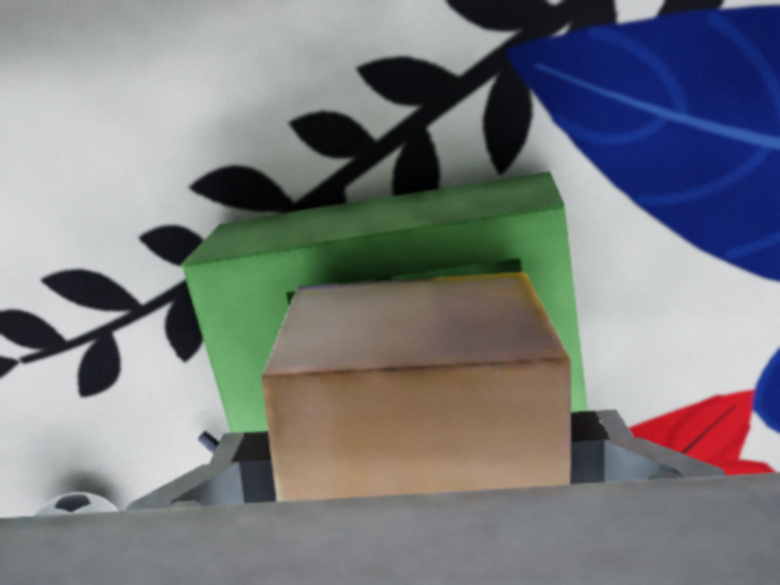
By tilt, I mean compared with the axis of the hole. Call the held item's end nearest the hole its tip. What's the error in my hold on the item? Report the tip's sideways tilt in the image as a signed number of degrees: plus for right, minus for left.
-4°

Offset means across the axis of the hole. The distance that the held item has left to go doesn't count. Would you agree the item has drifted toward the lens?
Yes

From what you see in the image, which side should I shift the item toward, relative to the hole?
The right

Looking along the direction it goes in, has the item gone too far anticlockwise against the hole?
No

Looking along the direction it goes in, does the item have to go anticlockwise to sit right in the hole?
Yes

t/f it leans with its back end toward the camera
true

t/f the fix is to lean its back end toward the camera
false
